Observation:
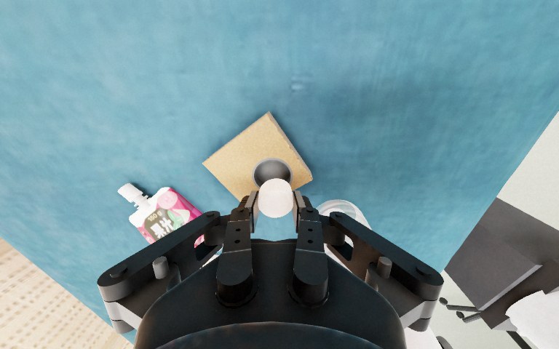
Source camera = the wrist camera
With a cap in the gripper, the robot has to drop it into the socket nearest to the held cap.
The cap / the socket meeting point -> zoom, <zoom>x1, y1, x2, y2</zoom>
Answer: <zoom>240, 140, 340, 240</zoom>
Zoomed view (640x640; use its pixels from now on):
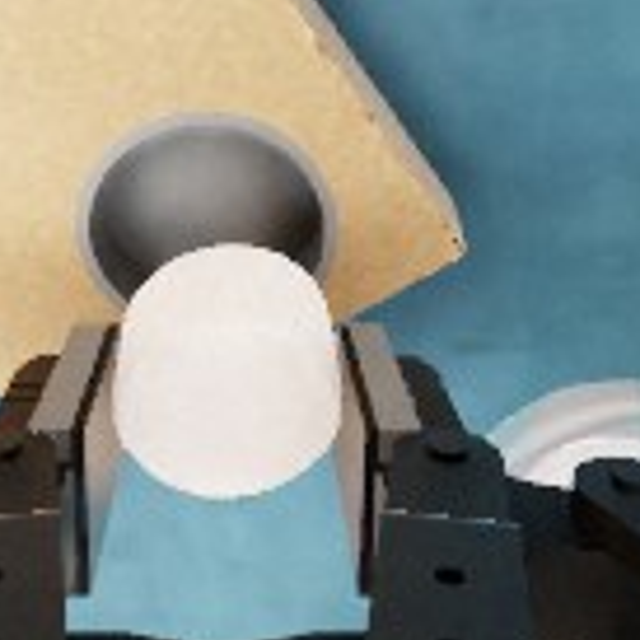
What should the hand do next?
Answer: Tilt the cap's rear end 4° to the left, pivoting on its leading end. Move the cap 5.4 mm to the left and 11.4 mm nearer to the camera. Then push it straight in.
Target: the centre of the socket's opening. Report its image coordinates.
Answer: (205, 232)
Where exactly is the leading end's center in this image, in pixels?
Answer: (226, 331)
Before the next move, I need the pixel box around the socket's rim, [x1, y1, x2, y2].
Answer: [88, 124, 324, 331]
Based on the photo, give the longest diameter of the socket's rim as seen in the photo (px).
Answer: 236 px
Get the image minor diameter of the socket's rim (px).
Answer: 205 px
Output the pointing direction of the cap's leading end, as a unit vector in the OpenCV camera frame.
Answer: [-0.02, -0.48, 0.87]
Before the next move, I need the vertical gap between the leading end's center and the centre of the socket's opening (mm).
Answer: 9.9 mm
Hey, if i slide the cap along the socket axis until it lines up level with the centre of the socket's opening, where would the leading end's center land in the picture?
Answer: (230, 297)
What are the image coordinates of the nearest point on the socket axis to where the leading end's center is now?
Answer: (200, 264)
